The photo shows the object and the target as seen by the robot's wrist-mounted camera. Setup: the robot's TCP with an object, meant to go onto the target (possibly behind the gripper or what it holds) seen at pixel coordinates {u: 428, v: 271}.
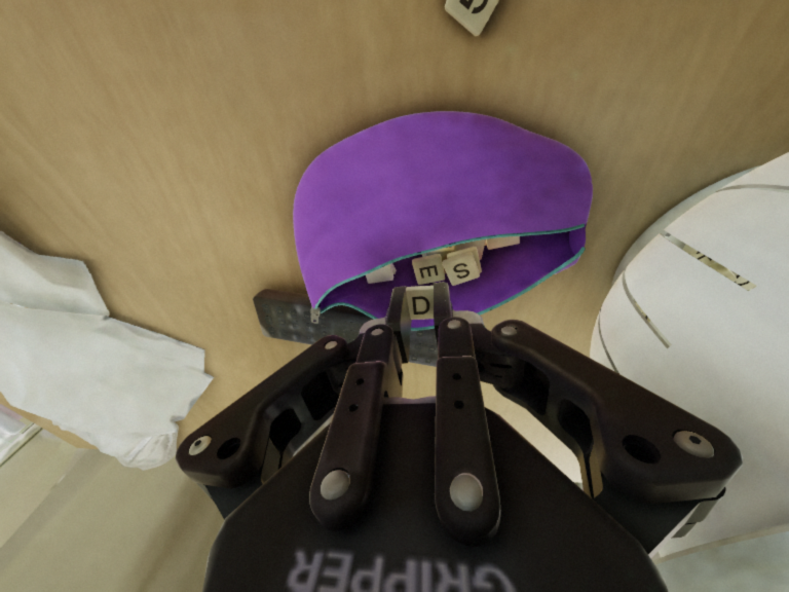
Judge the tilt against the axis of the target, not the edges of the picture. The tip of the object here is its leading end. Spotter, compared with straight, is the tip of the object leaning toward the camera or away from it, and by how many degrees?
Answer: Away from the camera, 10.2°

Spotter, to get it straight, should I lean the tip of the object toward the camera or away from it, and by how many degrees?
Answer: Toward the camera, 10.2°

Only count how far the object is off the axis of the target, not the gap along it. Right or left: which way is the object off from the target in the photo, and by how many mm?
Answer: Left, 5 mm

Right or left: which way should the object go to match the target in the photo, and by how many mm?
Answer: Right, 5 mm

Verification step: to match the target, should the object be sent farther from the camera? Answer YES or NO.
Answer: YES

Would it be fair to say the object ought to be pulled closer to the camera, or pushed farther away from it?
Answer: pushed

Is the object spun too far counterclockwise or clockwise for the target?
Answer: Clockwise

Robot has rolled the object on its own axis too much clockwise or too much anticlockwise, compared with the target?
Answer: clockwise
